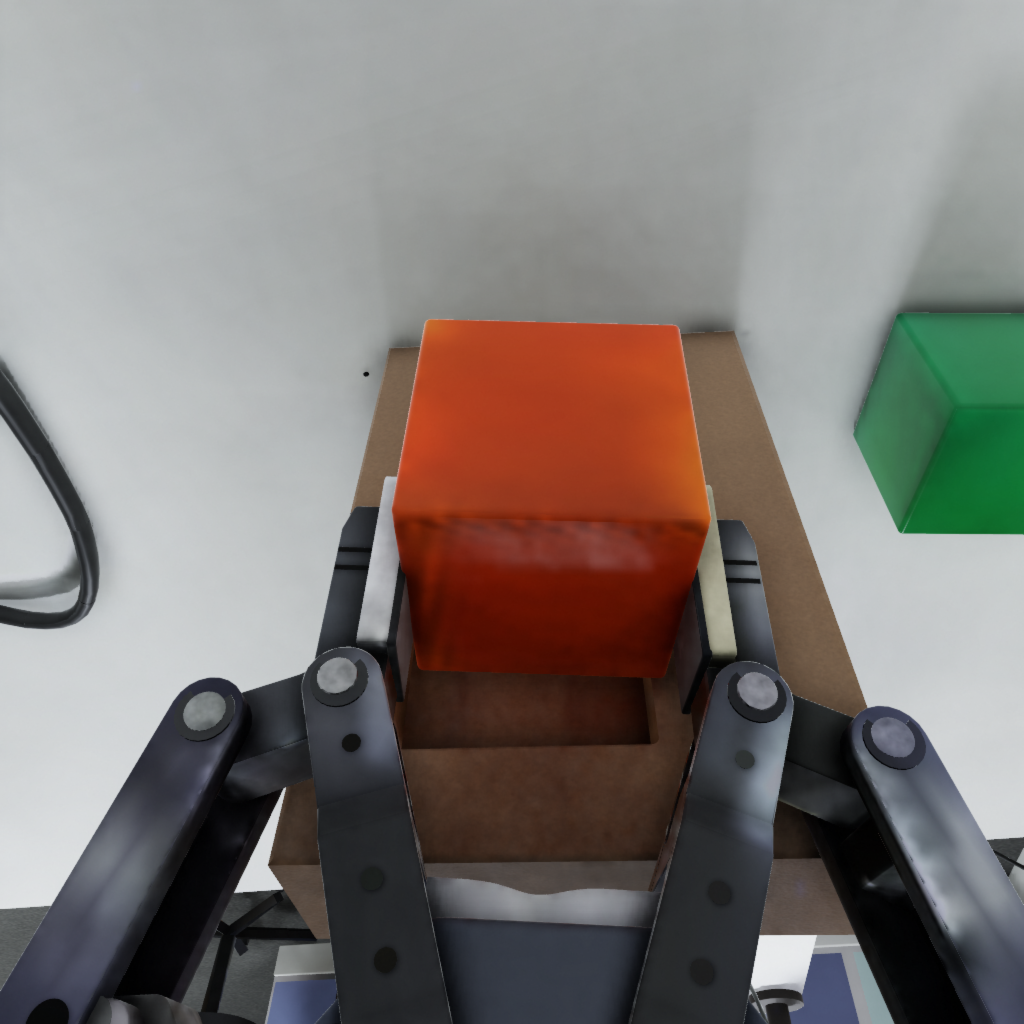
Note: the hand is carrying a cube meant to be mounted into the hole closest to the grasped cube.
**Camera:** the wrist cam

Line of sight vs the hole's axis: 38°
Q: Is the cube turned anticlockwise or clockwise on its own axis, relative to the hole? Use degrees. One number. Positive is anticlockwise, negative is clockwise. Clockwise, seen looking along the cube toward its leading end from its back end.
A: -1
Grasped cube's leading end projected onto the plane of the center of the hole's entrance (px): (543, 595)
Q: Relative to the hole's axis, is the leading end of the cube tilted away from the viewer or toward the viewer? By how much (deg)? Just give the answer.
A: Away, 6°
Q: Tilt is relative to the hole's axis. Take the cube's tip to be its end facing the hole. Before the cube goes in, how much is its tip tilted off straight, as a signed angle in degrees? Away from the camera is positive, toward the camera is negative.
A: +6°
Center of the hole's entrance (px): (521, 635)
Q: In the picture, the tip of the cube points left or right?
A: left
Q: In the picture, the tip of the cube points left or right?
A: left
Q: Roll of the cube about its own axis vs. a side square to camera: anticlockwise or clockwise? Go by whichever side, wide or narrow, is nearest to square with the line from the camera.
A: Anticlockwise
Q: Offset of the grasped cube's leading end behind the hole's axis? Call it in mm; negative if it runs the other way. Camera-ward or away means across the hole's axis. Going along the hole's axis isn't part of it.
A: +10.7
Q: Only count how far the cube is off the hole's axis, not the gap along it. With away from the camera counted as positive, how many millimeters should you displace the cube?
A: -10.7 mm
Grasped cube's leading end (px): (542, 575)
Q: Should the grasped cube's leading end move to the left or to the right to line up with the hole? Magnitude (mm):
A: Left, 5.5 mm
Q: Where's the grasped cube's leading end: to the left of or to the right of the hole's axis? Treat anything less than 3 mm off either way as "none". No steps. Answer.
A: Right
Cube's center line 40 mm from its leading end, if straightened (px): (533, 430)
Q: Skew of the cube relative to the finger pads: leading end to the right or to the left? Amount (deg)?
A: 0°
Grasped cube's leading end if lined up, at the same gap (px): (519, 615)
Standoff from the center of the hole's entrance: 6.8 mm
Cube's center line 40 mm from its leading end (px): (549, 443)
